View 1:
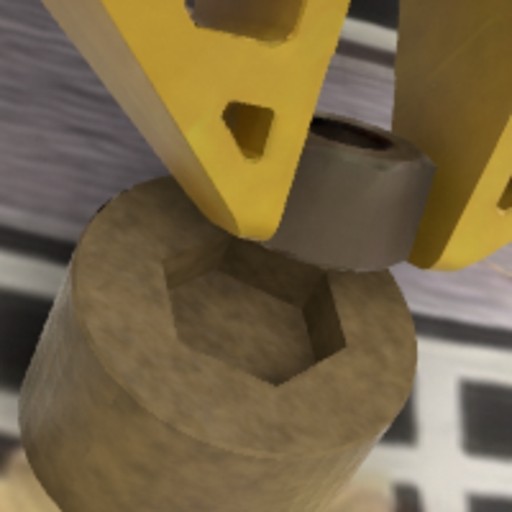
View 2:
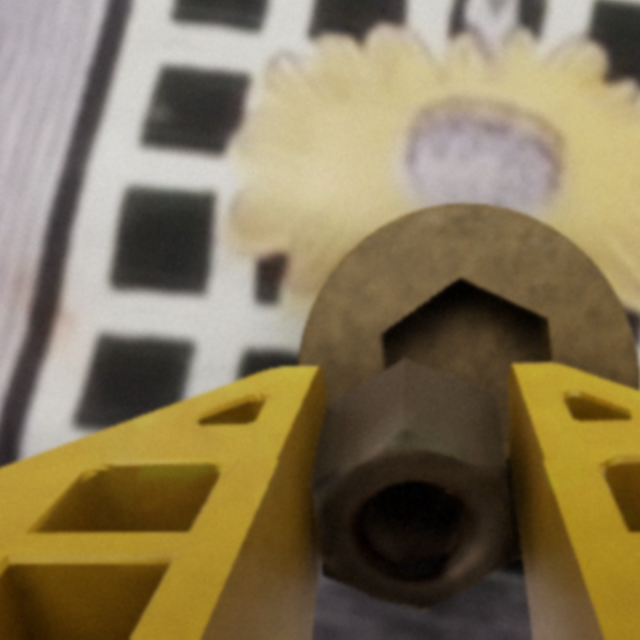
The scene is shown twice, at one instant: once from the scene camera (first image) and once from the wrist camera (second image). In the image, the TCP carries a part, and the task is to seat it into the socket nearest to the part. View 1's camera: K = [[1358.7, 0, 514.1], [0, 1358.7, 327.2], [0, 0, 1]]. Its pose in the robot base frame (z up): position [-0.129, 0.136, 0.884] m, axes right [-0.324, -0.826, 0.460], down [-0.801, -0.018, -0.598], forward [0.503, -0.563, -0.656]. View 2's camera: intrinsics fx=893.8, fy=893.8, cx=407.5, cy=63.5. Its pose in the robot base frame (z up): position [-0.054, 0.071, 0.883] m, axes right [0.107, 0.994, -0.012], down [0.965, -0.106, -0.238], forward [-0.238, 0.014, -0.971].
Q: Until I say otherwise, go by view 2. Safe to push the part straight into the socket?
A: Not yet. Swing the part's tail end 28.6 degrees toward the top of the picture, pivoting on its leading end. Shift the part 6 mm to the right and 6 mm toward the top of the picture. Then slide it straight in.
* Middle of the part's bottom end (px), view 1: (317, 241)
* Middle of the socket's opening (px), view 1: (255, 304)
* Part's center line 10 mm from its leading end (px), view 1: (339, 157)
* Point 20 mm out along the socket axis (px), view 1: (322, 183)
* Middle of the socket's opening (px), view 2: (468, 376)
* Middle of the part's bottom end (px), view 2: (413, 439)
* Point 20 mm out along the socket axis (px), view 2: (480, 398)
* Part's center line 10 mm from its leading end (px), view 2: (413, 507)
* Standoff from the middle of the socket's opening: 5 mm
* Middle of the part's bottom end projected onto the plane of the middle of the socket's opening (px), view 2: (413, 431)
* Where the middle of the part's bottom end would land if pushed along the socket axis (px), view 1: (301, 269)
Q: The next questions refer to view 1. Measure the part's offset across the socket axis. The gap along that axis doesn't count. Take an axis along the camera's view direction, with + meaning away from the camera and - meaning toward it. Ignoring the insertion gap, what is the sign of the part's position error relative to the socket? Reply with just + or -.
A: +
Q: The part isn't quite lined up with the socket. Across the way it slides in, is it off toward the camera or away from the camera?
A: away
